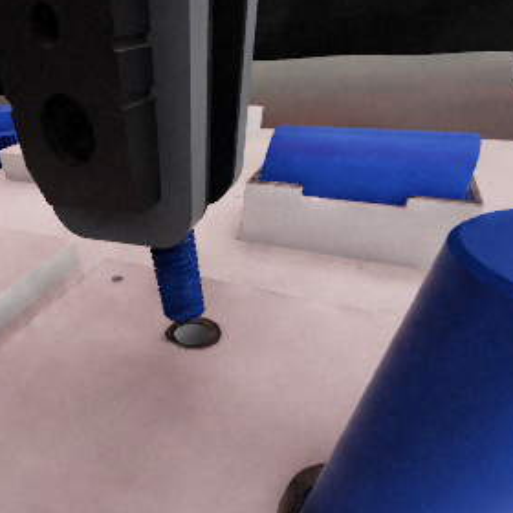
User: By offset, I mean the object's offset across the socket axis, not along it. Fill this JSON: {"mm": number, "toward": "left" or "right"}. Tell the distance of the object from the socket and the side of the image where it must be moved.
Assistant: {"mm": 2.0, "toward": "right"}
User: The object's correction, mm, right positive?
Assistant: 2.0 mm
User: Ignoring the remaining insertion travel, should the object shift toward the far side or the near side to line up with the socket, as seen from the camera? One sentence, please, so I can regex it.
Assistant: It should shift toward the far side.
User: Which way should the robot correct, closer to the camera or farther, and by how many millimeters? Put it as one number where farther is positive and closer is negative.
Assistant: +6.1 mm
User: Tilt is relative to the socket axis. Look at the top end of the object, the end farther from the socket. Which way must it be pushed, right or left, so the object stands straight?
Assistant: Right
